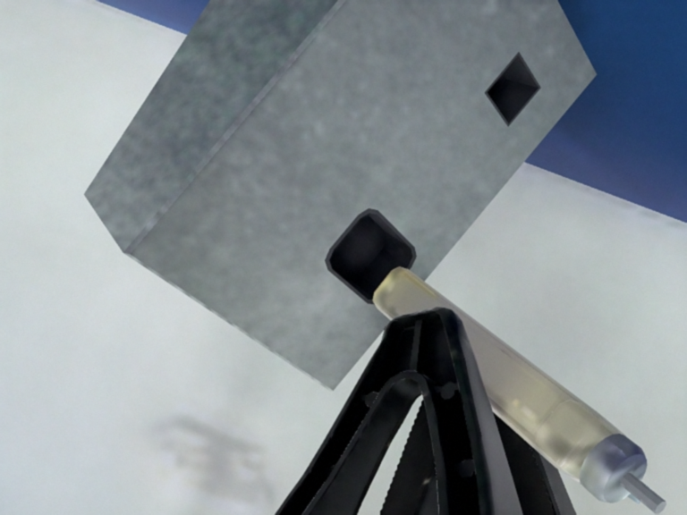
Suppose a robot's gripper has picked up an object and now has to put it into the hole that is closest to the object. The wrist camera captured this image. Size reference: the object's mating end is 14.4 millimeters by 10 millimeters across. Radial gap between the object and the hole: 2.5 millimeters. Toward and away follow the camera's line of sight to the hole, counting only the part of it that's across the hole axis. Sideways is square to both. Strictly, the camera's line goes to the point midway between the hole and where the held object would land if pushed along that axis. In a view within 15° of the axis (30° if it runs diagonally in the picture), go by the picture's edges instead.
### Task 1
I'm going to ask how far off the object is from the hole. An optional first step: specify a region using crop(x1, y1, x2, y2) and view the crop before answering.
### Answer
crop(230, 150, 550, 470)
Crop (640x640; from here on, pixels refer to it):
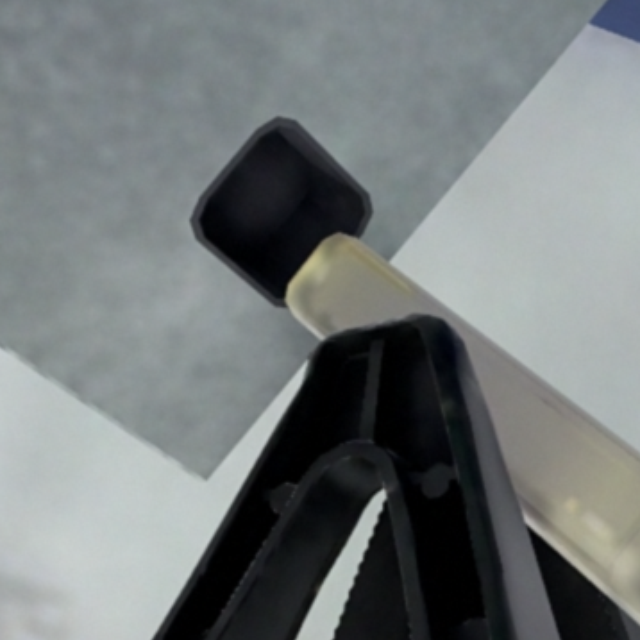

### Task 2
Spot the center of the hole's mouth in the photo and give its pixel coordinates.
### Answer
(285, 216)

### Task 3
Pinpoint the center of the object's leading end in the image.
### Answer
(340, 287)

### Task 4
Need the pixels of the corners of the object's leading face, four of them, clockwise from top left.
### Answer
(328, 220), (405, 282), (350, 351), (270, 293)

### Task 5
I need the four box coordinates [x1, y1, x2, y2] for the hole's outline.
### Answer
[187, 113, 375, 310]

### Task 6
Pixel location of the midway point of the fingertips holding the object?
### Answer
(442, 367)

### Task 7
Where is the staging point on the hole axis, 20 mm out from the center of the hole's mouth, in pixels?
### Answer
(393, 294)

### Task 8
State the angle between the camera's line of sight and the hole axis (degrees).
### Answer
41°

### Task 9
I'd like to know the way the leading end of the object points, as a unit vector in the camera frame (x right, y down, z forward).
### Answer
[-0.47, -0.40, 0.79]

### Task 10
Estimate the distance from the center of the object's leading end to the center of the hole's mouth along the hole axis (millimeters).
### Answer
11.3 mm

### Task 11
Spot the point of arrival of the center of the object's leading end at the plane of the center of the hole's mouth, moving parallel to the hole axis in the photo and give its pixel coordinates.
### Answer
(282, 244)

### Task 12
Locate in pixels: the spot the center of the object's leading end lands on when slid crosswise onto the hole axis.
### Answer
(343, 258)

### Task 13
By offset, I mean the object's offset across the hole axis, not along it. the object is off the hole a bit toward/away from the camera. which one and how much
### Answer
away, 2.1 mm

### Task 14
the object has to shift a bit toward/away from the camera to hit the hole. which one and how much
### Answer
toward, 2.1 mm

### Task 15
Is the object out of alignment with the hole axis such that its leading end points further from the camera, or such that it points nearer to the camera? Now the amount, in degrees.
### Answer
Further, 1°

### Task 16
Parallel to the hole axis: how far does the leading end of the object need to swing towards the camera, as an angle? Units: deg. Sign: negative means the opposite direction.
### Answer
+1

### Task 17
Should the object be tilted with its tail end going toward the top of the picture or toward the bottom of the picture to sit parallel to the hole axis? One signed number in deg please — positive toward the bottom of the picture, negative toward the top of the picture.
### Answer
-1

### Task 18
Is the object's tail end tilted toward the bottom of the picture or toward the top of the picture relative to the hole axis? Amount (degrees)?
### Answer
Down, 1°

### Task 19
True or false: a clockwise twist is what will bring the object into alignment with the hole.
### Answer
True

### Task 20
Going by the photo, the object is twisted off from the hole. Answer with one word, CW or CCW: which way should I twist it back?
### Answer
CW
